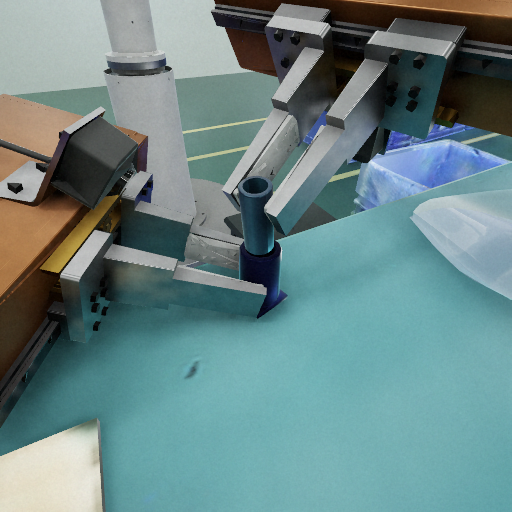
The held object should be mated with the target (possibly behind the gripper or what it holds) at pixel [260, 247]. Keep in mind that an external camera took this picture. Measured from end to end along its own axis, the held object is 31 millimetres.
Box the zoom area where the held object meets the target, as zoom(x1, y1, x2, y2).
zoom(190, 140, 330, 280)
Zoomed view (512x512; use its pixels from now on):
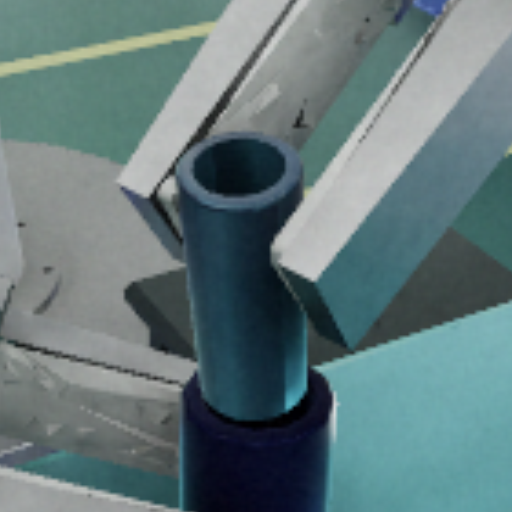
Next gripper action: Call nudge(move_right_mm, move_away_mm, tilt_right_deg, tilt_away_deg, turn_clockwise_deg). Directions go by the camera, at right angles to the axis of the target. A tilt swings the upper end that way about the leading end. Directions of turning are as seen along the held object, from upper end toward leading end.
nudge(0.5, 3.8, 3, 10, 0)
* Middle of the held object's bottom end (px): (254, 382)
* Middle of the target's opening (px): (258, 392)
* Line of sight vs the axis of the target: 52°
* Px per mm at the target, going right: 8.2
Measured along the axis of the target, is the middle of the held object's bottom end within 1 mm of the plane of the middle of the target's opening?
No
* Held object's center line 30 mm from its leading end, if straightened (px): (258, 146)
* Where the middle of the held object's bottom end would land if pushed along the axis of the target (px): (253, 412)
